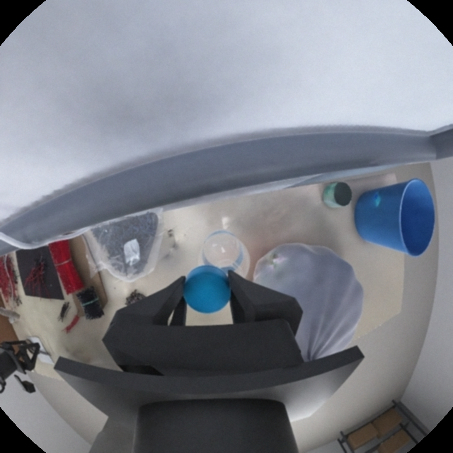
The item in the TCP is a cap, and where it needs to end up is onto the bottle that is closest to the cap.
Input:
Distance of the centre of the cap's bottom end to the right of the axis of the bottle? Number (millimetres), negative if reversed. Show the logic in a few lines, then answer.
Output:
Leading end at x=207, y=285, bottle at x=227, y=279
Gap along the axis ≈ 33.5 mm
Pushed straight on, it lands at x=208, y=272
Its miss has a component of 18.5 px left
Scale that way ≈ 1.12 px/mm
Offset = 18.5 / 1.12 = 16.5 mm
So: -16.5

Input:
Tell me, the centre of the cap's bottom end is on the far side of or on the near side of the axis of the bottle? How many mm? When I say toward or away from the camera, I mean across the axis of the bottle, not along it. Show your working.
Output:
Leading end at x=207, y=285, bottle at x=227, y=279
Gap along the axis ≈ 33.5 mm
Pushed straight on, it lands at x=208, y=272
Its miss has a component of 7.3 px to the near side
Scale that way ≈ 1.05 px/mm
Offset = 7.3 / 1.05 = 7.0 mm
So: 7.0 mm to the near side

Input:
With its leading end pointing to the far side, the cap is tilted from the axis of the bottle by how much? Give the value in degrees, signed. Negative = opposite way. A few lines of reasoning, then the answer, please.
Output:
If it were straight, the cap would be seen about 20° from end-on
It's seen about 26° from end-on
Its tail end leans 26 - 20 = 6° to the far side, so its leading end points to the near side
So: -6

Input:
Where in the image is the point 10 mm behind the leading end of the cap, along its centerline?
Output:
x=207, y=291

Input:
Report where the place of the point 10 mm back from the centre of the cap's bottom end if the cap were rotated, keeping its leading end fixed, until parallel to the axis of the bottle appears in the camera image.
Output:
x=206, y=290
